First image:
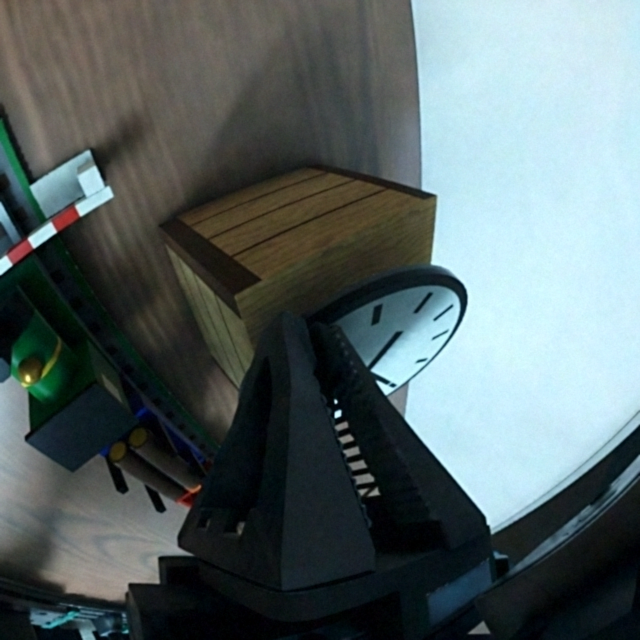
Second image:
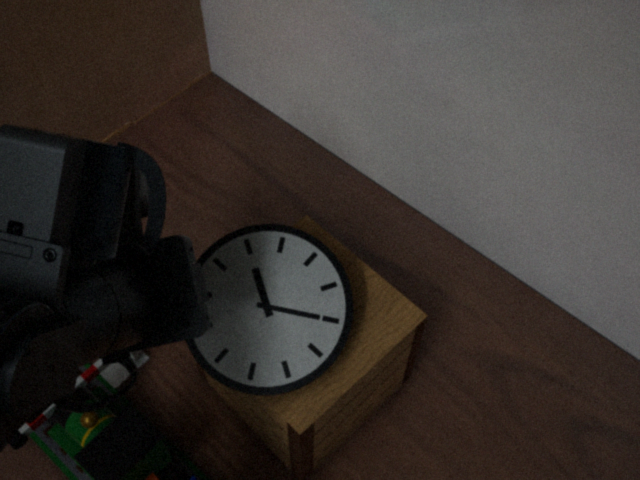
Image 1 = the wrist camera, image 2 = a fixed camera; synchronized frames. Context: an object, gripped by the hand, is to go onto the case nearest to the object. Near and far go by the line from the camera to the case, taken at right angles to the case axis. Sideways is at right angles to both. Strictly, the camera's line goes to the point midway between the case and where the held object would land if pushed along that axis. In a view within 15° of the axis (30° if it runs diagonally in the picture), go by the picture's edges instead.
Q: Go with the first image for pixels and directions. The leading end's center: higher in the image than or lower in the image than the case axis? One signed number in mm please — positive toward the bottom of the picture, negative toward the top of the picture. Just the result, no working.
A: 14.4

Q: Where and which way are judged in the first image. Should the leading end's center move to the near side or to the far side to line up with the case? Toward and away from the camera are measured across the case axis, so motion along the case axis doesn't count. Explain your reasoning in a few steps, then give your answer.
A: The first image: leading end at [359, 361], case at [363, 333]
The second image: leading end at [267, 308], case at [303, 313]
Let g be the gap along the axis, d the offset away from the first image's camera, and s the offset downward in the first image
s ≈ 14.4 mm
In the first image it looks 7.0 mm out along the axis: 0.87 g + 0.5 d - 0.02 s = 7.0
In the second image it looks -28.3 mm across the axis (right is positive): 0.97 d - 0.24 s = -28.3
Solving: g = 23.1 mm, d = -25.6 mm
Answer: far side

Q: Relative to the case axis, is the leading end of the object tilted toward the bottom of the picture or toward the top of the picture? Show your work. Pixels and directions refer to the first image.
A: Leading end at [359, 361]
10 mm back along its center line: [368, 376]
If it were straight, that would be at [373, 371]
The difference has a component of 6.4 px toward the bottom of the picture
At about 1.92 px/mm, that's 6.4 / 1.92 = 3.3 mm
Its back end leans asin(3.3 / 10) = 19° that way, so its leading end points toward the top of the picture
Answer: up
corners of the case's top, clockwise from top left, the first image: [233, 295], [438, 194], [419, 350], [291, 454]
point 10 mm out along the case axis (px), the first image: [374, 341]
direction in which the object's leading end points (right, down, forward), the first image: [-0.44, -0.73, 0.53]
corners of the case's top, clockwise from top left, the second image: [178, 311], [306, 214], [428, 315], [300, 435]
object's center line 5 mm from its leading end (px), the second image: [267, 307]
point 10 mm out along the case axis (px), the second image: [303, 307]
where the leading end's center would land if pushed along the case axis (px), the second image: [269, 322]
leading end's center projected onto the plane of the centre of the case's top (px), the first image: [330, 339]

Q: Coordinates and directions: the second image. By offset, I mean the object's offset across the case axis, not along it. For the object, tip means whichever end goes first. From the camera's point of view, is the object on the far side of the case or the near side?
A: The near side

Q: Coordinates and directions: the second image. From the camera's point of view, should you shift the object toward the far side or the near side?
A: The far side

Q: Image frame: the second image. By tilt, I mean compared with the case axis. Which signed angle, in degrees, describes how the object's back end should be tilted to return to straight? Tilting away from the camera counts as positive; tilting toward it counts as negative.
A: +20°
